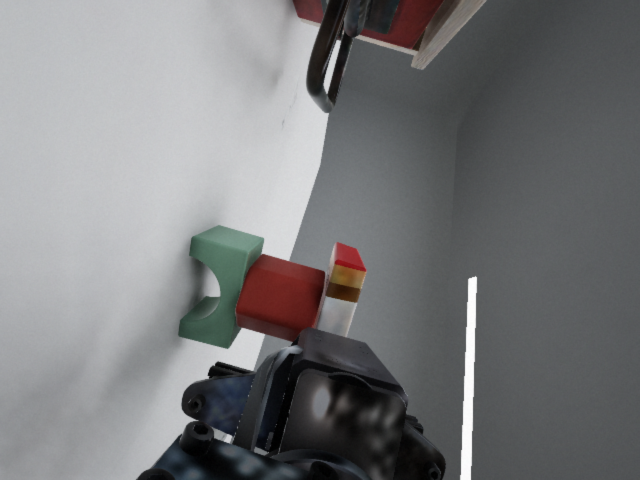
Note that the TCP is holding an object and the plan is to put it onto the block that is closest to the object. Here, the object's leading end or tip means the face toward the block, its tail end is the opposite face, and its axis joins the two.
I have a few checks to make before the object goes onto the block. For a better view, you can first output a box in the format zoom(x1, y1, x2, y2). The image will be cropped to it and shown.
zoom(190, 190, 420, 420)
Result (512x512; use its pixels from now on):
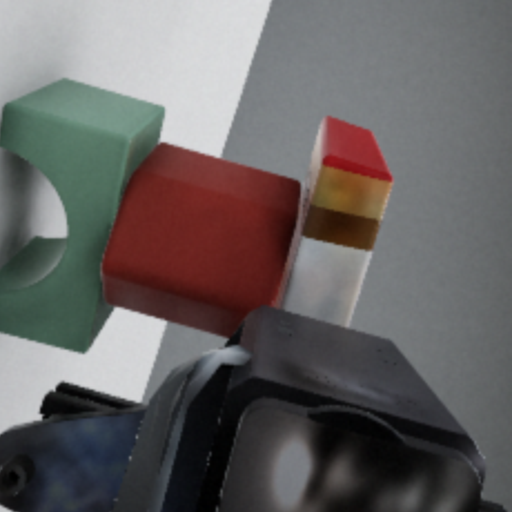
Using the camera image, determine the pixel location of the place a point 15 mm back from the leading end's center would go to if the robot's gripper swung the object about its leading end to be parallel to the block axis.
[338, 277]
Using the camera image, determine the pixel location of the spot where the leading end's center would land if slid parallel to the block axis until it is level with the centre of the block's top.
[280, 260]
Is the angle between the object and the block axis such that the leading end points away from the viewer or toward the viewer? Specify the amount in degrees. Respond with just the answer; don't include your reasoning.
Away, 1°
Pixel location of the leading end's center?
[285, 261]
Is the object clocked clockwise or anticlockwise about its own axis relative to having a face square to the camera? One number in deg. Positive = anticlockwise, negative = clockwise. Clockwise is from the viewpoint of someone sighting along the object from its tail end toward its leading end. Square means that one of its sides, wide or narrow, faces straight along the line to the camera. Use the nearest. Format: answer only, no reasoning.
26
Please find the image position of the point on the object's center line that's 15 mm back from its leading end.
[338, 276]
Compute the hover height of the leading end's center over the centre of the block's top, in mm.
1.1 mm
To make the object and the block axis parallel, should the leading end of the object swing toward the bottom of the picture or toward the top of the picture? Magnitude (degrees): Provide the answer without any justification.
0°
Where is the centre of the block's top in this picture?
[281, 260]
